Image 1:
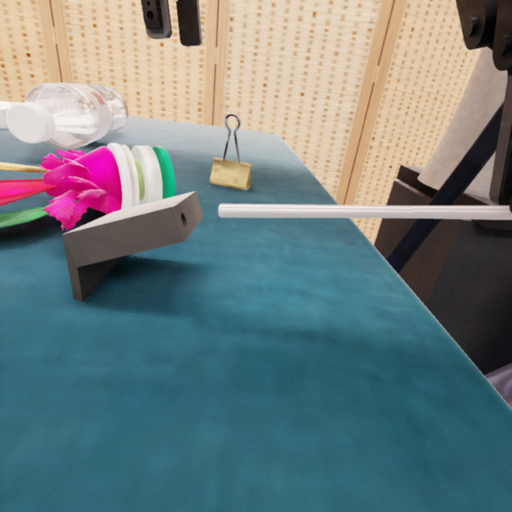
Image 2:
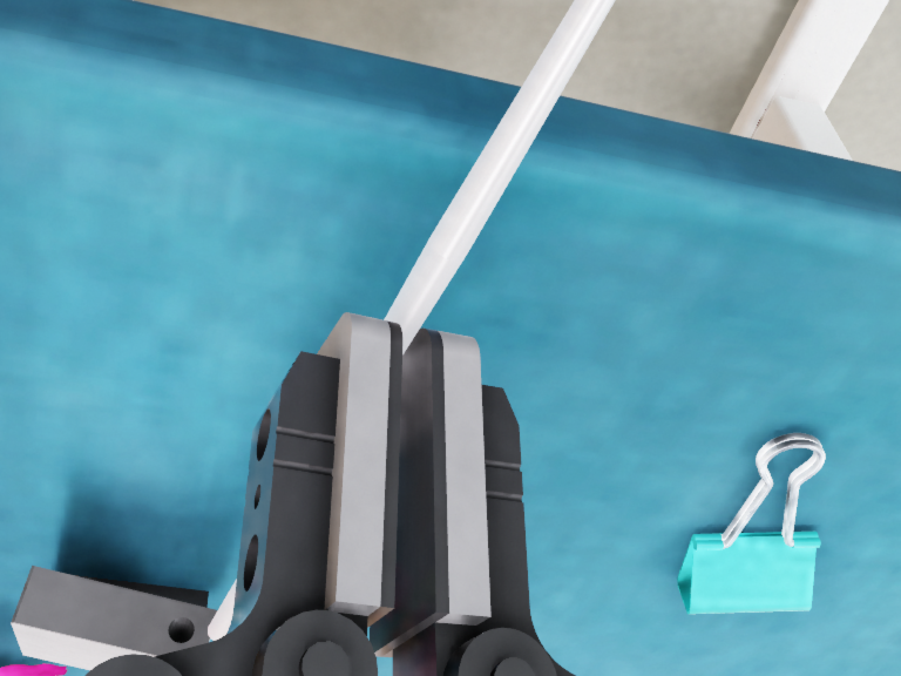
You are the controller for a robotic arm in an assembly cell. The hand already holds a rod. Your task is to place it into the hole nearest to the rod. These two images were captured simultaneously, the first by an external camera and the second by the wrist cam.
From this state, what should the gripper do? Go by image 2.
Tilt the rod's rear end 7° left and 12° down in the image, pivoting on its leading end. Shift the rod 6.5 mm left and 2.7 mm up in the image. Then guide it straight in.
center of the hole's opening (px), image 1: (184, 220)
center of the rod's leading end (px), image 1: (218, 210)
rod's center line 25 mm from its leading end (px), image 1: (297, 211)
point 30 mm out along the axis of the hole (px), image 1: (268, 199)
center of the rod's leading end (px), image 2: (217, 632)
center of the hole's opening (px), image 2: (181, 630)
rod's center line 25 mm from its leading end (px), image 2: (250, 578)
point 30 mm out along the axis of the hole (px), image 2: (191, 599)
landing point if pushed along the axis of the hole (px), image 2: (211, 644)
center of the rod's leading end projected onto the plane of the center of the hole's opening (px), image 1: (178, 220)
